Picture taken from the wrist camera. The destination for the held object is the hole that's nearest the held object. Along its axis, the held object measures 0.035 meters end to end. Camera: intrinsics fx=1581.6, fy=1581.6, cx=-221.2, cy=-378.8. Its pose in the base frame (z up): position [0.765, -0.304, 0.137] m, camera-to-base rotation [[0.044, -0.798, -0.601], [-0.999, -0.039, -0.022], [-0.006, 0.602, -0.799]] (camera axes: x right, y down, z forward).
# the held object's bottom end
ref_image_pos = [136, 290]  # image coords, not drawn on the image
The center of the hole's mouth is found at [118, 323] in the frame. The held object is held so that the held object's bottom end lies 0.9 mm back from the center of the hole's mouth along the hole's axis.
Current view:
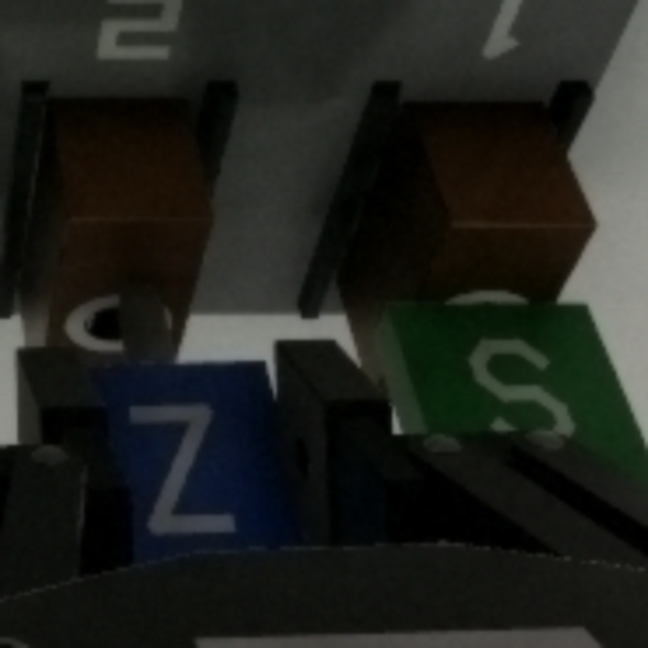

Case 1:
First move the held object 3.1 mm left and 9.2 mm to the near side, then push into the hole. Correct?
Not yet. That move goes the wrong way. Swing the held object's back end 4.9° to the near side, pivoting on its leading end. Move the held object 3.1 mm left and 9.2 mm to the far side. Then slide it straight in.
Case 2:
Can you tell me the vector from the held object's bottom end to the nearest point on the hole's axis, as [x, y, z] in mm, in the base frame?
[-9.7, 0.5, 0.0]
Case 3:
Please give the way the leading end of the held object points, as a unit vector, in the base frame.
[0.08, 0.03, -1.00]
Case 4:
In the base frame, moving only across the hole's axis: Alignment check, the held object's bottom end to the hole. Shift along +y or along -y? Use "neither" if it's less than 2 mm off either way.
neither
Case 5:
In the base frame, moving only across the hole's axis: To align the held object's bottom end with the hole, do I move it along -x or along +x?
-x
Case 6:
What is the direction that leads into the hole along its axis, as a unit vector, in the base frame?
[0.00, 0.00, -1.00]
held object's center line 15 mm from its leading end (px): [160, 411]
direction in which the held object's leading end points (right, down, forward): [-0.02, -0.66, 0.75]
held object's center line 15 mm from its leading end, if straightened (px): [158, 407]
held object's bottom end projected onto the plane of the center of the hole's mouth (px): [135, 283]
